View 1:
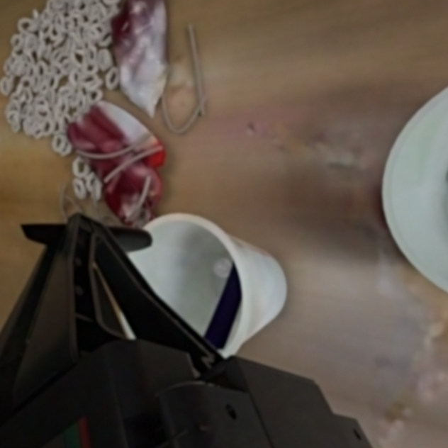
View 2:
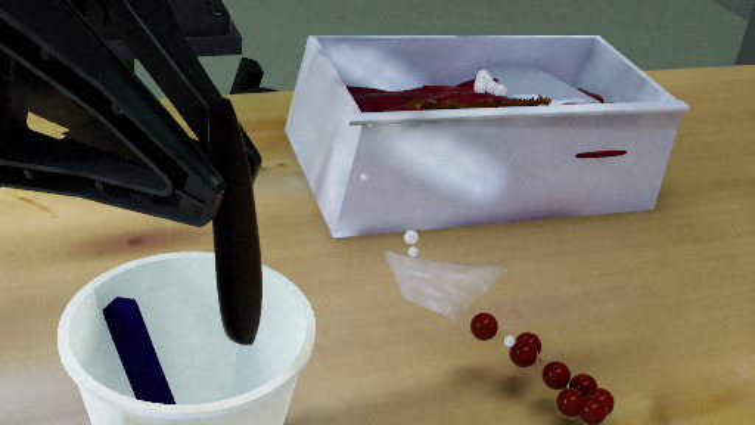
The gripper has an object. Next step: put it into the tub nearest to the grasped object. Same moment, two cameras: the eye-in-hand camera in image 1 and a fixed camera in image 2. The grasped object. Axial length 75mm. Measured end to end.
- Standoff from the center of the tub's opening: 9.8 mm

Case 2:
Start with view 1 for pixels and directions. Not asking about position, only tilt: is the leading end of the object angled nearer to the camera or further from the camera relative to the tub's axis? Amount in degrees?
Further, 6°

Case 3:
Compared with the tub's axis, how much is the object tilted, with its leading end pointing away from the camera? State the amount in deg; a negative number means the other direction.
6
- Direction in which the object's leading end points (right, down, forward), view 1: [0.58, 0.09, 0.81]
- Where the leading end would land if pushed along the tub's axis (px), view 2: (244, 367)

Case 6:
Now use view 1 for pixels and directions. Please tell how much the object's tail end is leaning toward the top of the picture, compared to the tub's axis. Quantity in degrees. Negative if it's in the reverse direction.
0

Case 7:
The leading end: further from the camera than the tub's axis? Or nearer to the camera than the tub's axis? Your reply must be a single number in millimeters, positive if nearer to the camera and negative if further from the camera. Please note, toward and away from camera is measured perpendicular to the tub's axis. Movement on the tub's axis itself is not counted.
-7.4

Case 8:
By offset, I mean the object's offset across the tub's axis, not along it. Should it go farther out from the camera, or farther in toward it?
Farther in toward the camera, 7.4 mm.
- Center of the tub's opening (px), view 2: (190, 323)
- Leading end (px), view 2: (244, 340)
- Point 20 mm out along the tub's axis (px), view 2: (189, 267)
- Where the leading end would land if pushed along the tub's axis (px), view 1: (161, 242)
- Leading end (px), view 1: (148, 241)
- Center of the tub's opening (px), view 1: (175, 293)
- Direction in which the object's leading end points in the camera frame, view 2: [-0.02, 0.82, 0.57]
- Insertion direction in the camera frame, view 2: [-0.10, 0.85, 0.52]
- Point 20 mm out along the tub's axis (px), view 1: (148, 296)
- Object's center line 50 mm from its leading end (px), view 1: (73, 236)

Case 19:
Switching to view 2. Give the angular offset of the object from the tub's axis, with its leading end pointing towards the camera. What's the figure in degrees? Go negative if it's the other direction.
-2

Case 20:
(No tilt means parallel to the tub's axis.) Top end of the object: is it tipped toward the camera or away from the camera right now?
toward
